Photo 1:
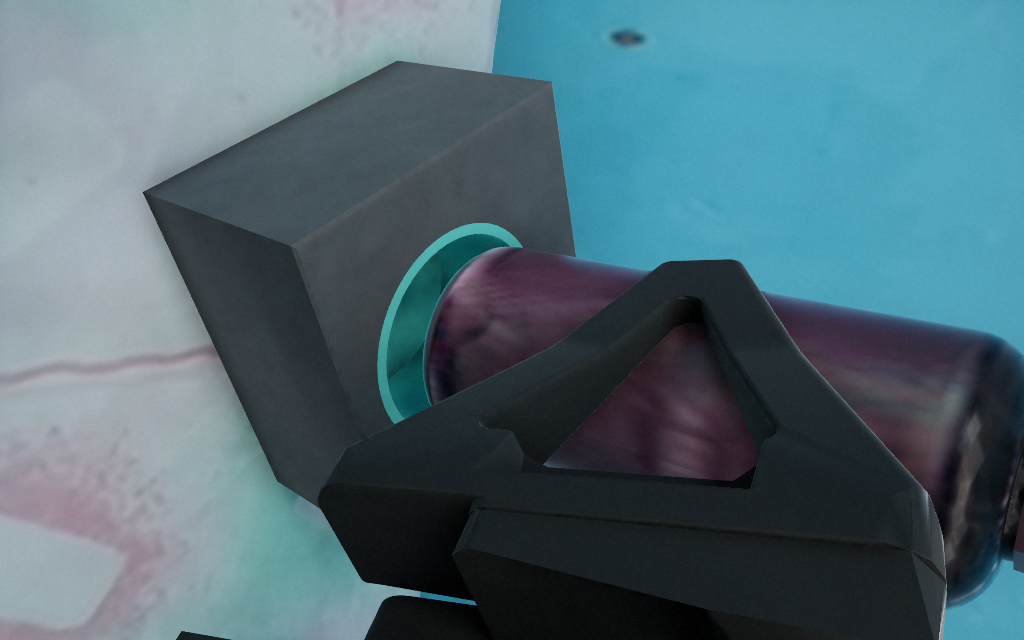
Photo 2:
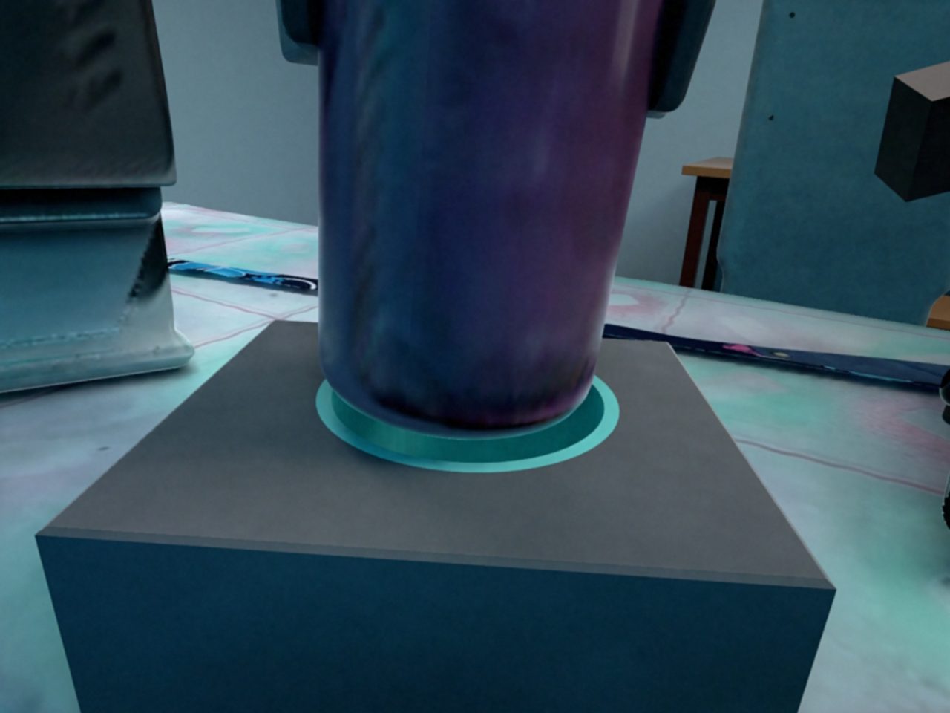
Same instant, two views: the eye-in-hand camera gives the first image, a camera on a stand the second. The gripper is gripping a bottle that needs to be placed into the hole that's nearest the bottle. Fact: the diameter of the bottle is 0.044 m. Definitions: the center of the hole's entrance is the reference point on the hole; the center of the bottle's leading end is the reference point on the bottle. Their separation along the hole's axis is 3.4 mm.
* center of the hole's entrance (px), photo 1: (463,334)
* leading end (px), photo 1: (483,341)
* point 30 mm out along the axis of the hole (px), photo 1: (572,377)
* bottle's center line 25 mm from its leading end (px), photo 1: (576,366)
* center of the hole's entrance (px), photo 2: (468,392)
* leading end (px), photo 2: (454,378)
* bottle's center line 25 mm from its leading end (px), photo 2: (470,229)
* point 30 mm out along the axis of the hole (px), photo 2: (475,214)
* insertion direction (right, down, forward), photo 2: [-0.04, 0.93, 0.37]
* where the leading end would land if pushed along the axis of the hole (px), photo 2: (454,397)
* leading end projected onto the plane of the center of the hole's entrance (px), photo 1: (472,337)

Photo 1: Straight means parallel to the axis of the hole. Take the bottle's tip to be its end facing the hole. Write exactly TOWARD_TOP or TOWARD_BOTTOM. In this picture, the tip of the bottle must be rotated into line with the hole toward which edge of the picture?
TOWARD_TOP

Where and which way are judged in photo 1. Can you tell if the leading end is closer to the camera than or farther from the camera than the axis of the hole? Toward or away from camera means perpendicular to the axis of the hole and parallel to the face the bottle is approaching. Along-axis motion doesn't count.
farther

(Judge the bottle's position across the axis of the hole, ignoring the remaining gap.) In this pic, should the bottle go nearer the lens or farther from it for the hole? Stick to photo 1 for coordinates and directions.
Nearer

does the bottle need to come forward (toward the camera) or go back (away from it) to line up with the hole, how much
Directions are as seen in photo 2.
back, 2 mm

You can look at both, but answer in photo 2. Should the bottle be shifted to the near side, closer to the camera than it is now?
No
